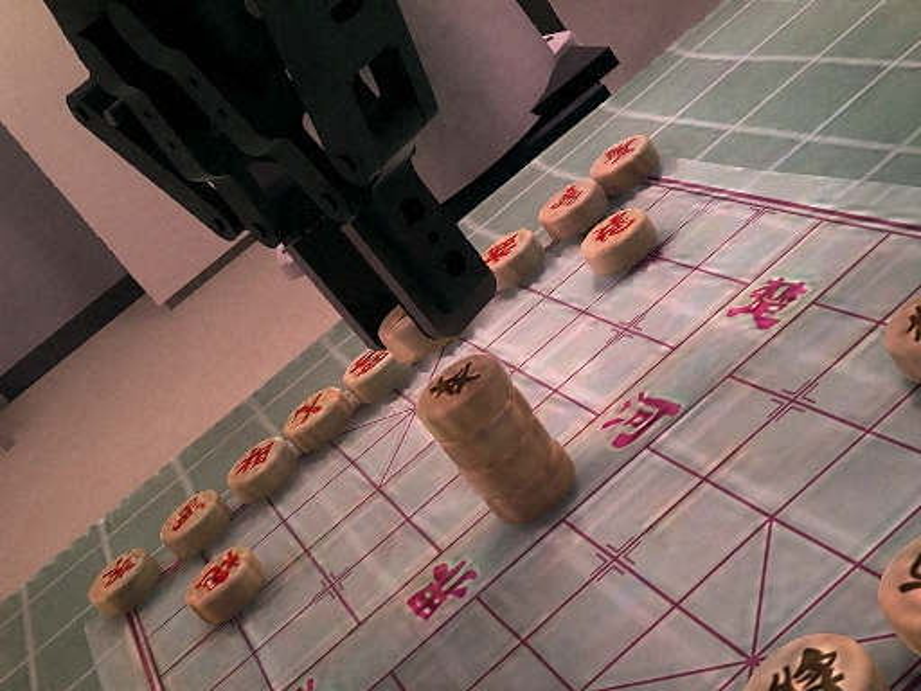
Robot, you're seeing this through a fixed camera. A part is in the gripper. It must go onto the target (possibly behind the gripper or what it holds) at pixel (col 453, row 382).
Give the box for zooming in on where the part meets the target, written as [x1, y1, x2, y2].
[350, 250, 590, 490]
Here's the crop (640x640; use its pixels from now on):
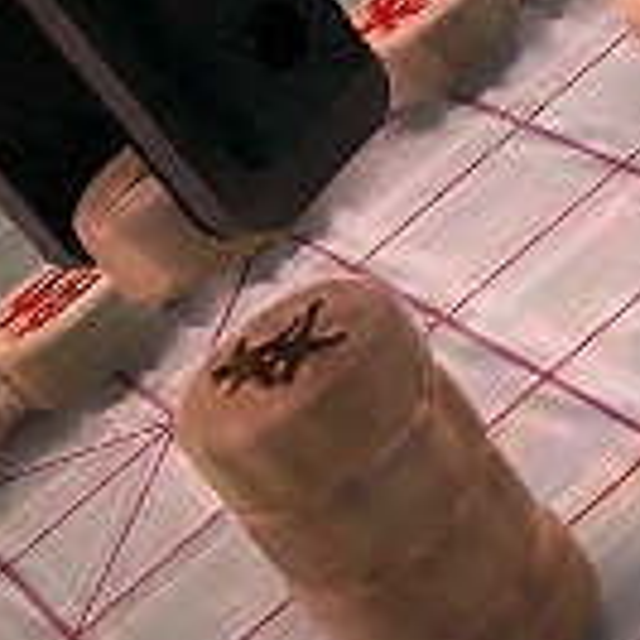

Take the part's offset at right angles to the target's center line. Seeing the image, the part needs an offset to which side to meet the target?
The left

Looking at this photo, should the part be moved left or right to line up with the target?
It should be moved left.

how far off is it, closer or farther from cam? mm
closer, 2 mm

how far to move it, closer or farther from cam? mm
farther, 2 mm

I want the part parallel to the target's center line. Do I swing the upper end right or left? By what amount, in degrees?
right, 1.6°

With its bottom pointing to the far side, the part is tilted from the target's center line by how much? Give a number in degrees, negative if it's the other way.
-5.2
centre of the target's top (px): [273, 355]
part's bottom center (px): [238, 221]
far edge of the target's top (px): [245, 316]
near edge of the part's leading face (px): [260, 250]
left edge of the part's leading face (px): [134, 305]
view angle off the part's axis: 74.7°
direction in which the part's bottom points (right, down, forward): [0.60, 0.75, 0.28]
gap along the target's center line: 14 mm
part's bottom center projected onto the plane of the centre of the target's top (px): [321, 331]
